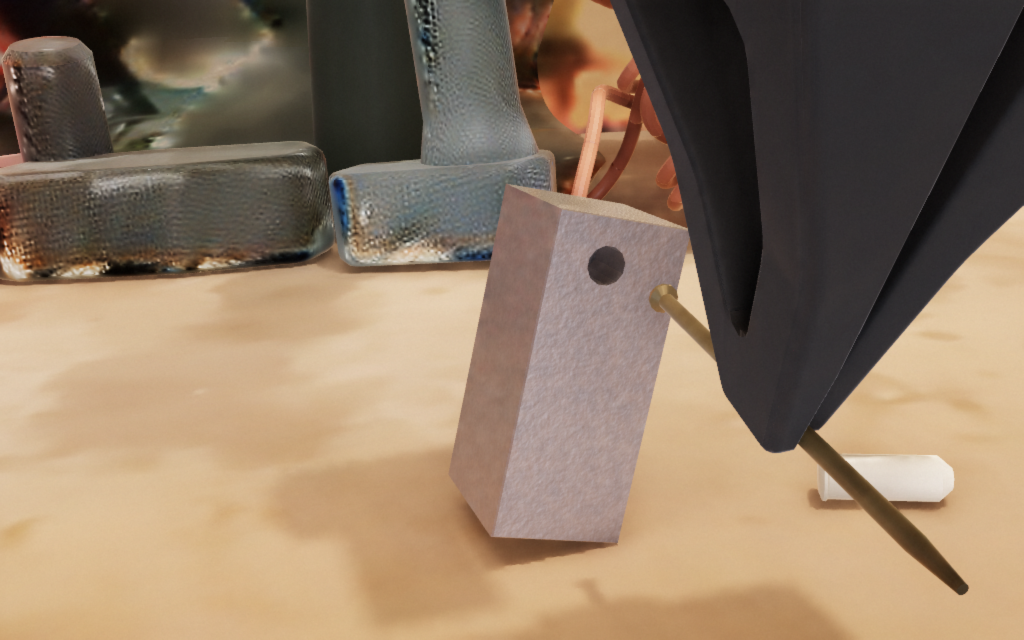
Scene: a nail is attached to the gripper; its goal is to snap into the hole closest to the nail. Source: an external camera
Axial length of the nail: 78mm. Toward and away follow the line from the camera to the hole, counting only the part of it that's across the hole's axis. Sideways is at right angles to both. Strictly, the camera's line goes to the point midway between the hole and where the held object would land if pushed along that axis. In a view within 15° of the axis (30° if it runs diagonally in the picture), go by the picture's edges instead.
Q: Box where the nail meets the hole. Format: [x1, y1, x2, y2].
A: [550, 230, 760, 440]
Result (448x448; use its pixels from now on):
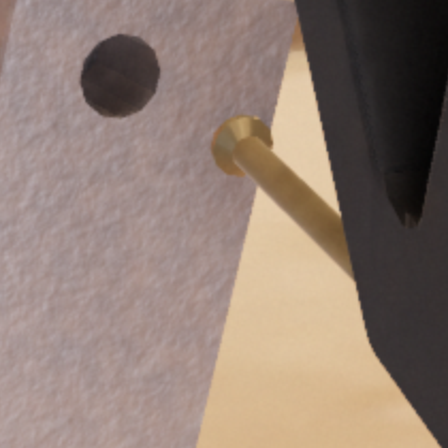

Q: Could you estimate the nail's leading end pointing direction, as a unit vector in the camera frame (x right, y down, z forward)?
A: [-0.25, -0.38, 0.89]

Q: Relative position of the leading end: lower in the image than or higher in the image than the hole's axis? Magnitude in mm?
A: 0.2 mm lower

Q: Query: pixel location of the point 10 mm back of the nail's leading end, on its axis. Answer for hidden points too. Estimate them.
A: (289, 191)

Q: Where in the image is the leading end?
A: (237, 141)

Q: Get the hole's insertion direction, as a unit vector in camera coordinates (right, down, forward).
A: [-0.32, -0.25, 0.91]

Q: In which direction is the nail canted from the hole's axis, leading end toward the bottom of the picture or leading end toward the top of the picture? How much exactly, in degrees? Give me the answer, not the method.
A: 8.1° up

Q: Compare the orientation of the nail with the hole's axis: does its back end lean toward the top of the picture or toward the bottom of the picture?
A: down

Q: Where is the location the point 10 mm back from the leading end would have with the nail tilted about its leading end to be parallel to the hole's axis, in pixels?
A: (299, 174)

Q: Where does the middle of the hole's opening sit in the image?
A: (120, 76)

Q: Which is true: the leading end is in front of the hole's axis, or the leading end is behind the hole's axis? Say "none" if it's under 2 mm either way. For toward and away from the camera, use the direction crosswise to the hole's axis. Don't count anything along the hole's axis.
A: none

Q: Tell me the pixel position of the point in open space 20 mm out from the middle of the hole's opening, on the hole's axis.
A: (224, 131)

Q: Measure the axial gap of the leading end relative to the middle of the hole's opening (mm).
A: 22.0

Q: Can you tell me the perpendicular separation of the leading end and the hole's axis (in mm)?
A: 0.2
